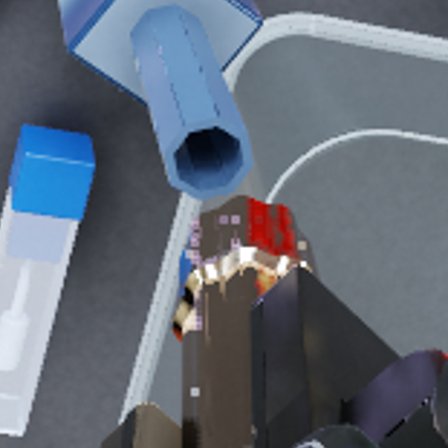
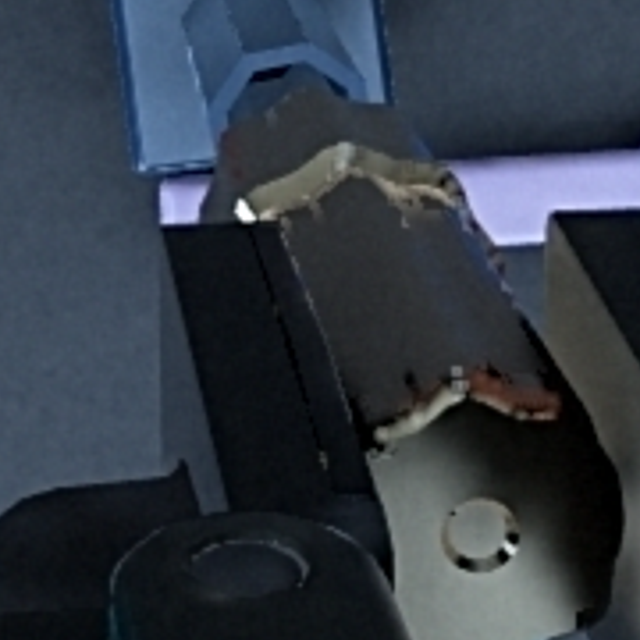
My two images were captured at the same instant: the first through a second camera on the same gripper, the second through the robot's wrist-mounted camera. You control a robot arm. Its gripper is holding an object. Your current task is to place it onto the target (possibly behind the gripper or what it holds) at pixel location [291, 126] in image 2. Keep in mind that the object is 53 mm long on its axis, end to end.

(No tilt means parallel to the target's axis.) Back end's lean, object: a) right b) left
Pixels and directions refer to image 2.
a
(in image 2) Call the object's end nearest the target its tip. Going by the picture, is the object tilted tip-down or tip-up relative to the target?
tip-up
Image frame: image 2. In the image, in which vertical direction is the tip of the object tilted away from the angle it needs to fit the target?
Up
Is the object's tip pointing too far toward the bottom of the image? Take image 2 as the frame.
No
